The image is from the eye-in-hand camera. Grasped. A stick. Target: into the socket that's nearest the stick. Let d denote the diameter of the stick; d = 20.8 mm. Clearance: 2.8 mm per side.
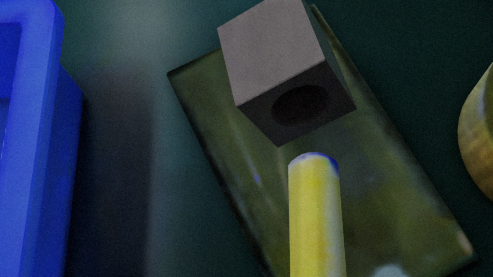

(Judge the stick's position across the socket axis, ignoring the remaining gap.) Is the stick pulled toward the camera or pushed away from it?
pushed
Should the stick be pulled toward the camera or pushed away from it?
pulled
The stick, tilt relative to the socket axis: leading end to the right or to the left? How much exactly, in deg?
14 degrees right
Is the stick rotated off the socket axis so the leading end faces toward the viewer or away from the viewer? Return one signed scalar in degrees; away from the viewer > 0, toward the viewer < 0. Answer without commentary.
-3
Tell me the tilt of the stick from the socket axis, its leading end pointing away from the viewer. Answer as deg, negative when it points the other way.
-3
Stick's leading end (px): (312, 160)
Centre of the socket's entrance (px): (301, 106)
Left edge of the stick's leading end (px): (291, 162)
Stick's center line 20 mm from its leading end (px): (314, 203)
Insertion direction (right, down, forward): [-0.19, -0.78, 0.60]
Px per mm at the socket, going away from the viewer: 1.5
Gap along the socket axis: 18 mm
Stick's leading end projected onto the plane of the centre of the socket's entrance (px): (301, 127)
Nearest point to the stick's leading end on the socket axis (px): (313, 140)
